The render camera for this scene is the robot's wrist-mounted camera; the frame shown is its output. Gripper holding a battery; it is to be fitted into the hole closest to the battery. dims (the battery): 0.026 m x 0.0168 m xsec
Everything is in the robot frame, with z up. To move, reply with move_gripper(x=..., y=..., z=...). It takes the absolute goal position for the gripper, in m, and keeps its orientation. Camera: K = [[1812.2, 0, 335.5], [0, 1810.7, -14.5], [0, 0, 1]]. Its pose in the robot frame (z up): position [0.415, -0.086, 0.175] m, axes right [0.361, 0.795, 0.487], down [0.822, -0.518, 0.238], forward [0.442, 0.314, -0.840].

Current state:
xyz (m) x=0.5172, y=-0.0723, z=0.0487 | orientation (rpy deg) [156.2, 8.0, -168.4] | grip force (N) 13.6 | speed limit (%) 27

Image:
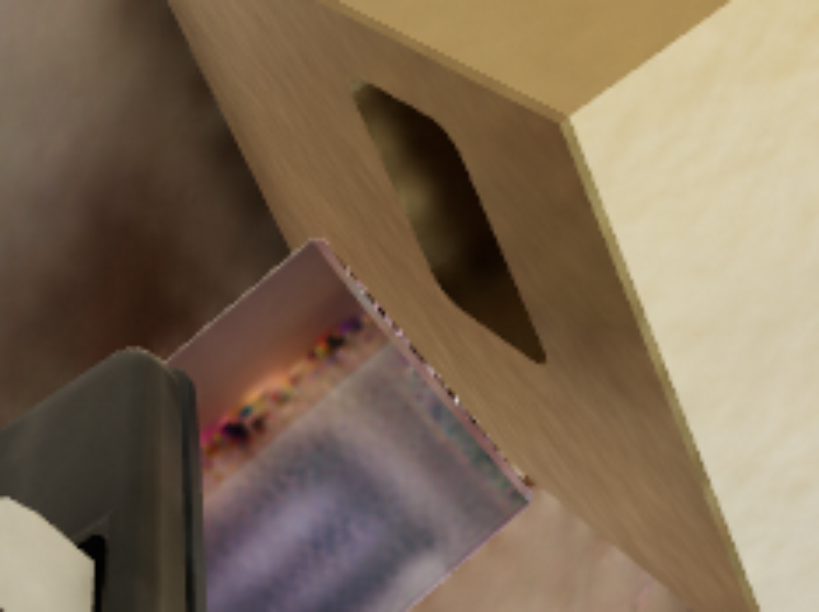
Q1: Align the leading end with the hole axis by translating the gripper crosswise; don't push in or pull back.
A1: move_gripper(x=0.5107, y=-0.0723, z=0.0425)
